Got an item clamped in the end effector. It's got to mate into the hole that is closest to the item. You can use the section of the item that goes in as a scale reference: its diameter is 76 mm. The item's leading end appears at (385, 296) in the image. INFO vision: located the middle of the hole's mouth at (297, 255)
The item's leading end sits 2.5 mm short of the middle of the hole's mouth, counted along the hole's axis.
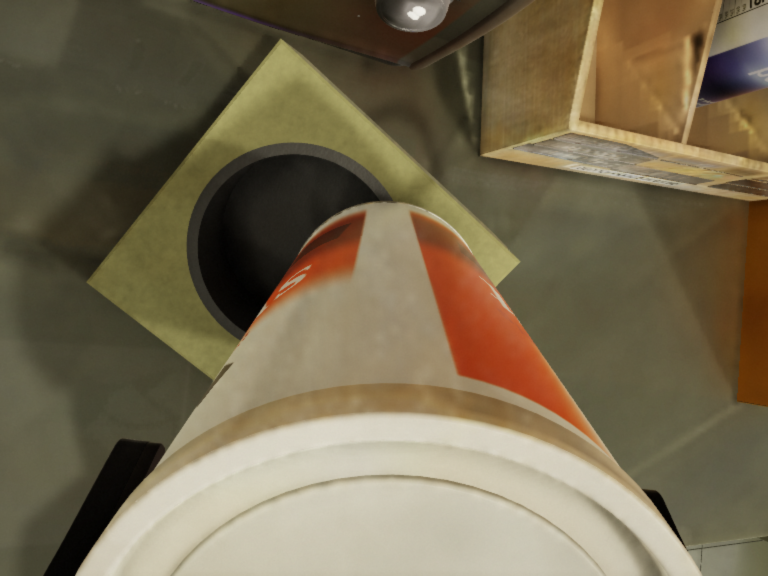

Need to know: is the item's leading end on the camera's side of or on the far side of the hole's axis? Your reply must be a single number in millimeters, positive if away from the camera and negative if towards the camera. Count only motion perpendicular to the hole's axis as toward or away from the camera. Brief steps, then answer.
Leading end at (385, 296), hole at (297, 255)
Gap along the axis ≈ 2.5 mm
Pushed straight in, it lands at (385, 294)
Its miss has a component of 18.3 px away from the camera
Scale that way ≈ 2.43 px/mm
Offset = 18.3 / 2.43 = 7.5 mm
=> 7.5
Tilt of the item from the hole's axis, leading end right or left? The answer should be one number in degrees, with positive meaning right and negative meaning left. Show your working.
Leading end at (385, 296)
50 mm back along its center line: (385, 339)
If it were straight, that would be at (387, 342)
The difference has a component of 2.0 px left
At about 3.13 px/mm, that's 2.0 / 3.13 = 0.6 mm
Its rear end leans asin(0.6 / 50) = 1° that way, so its leading end points right
=> 1
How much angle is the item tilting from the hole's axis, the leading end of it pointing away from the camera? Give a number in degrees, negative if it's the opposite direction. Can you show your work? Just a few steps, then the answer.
If it were straight, the item would be seen about 17° from end-on
It's seen about 16° from end-on
Its rear end leans 17 - 16 = 1° towards the camera, so its leading end points away from the camera
=> 1
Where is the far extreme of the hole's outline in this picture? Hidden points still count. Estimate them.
(278, 345)
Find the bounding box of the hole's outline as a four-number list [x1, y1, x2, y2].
[198, 154, 396, 347]
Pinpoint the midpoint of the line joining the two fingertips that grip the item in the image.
(388, 460)
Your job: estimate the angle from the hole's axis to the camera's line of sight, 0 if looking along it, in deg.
15
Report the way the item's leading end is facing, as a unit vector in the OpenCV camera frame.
[0.00, -0.26, 0.97]
